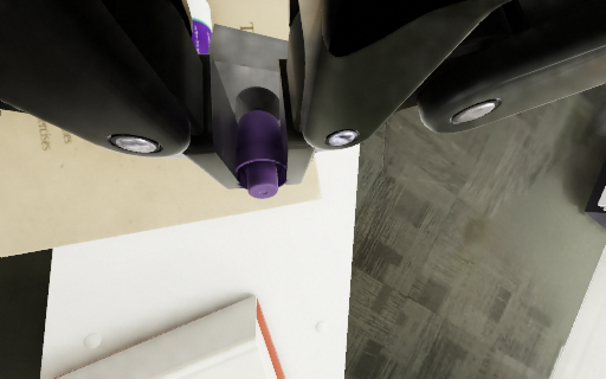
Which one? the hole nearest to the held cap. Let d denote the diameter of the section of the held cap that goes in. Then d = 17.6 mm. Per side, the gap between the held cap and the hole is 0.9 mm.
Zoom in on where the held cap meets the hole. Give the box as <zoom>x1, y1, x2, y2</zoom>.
<zoom>200, 20, 400, 220</zoom>
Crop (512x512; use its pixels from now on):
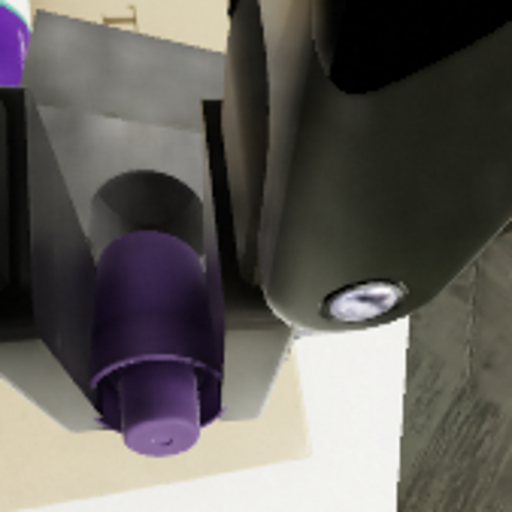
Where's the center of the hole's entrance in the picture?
(150, 231)
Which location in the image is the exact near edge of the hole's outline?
(145, 170)
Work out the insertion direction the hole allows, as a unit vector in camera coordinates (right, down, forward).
[-0.18, -0.83, 0.53]
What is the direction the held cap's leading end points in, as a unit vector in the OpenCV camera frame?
[-0.16, -0.86, 0.49]
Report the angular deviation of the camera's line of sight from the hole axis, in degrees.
33°
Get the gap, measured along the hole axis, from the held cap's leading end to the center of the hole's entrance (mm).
10.9 mm
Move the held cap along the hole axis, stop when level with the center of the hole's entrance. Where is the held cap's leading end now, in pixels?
(148, 232)
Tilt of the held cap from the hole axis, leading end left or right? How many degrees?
right, 1°
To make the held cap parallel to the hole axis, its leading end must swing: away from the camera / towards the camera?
away
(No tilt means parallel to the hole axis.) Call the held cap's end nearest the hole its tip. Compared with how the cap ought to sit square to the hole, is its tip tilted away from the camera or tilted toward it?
Toward it
